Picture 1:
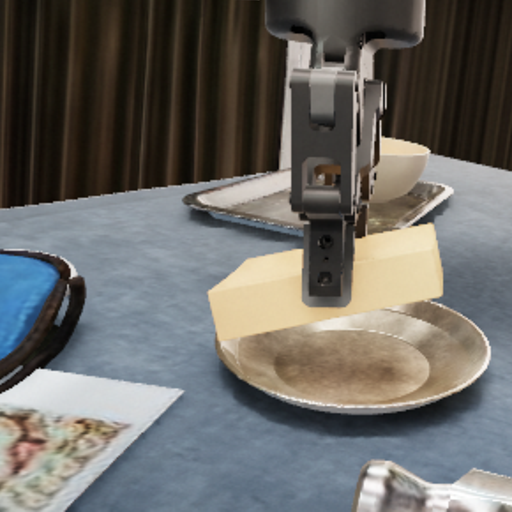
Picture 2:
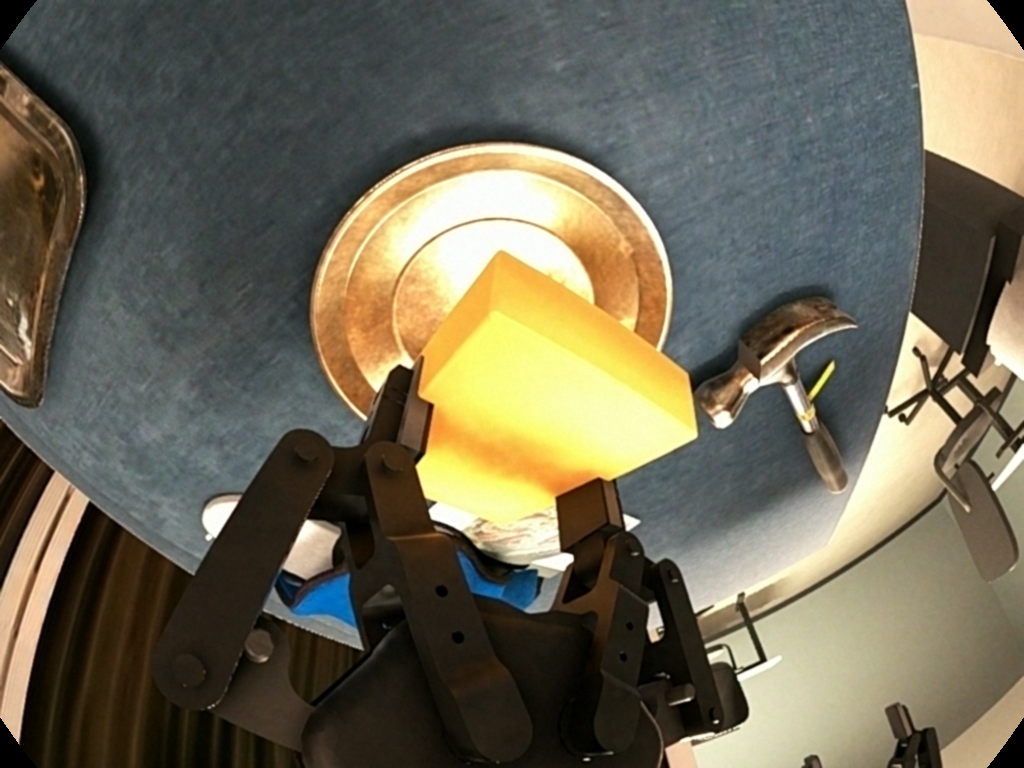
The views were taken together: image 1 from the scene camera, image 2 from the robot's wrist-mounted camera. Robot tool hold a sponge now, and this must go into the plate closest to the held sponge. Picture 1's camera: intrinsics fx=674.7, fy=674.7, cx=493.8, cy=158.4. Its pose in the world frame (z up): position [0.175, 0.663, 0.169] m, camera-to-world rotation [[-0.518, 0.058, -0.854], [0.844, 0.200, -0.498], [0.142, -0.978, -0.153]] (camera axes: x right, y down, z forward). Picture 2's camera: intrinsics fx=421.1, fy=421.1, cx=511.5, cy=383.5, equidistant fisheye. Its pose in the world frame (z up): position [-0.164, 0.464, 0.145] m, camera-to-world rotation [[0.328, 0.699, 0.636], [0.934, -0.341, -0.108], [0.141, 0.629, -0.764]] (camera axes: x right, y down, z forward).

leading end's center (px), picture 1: (341, 298)
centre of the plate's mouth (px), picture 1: (358, 335)
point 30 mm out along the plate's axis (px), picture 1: (365, 280)
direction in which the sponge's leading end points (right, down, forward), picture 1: [0.18, 0.98, 0.08]
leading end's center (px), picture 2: (508, 401)
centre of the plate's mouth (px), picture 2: (499, 337)
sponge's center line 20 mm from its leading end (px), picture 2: (501, 452)
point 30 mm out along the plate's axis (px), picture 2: (511, 389)
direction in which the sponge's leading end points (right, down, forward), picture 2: [0.12, -0.77, 0.62]
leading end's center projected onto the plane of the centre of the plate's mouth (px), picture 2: (500, 363)
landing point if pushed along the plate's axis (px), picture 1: (337, 339)
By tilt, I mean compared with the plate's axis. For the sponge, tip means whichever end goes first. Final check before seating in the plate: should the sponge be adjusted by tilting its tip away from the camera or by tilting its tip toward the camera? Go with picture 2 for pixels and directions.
It should be adjusted by tilting its tip 10° away from the camera.
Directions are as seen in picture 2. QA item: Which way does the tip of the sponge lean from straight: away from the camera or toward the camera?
The tip leans 10° toward the camera.
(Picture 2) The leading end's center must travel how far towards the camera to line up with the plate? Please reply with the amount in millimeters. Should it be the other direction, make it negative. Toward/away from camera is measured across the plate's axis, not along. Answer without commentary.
+12.1
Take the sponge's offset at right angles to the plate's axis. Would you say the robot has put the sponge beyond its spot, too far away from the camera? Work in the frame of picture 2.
Yes
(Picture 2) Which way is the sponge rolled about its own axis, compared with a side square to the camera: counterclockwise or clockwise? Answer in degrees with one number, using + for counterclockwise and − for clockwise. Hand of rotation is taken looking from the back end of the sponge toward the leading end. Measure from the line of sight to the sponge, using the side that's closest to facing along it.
-27
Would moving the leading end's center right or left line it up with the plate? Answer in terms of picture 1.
right
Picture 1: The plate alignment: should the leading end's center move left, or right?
right
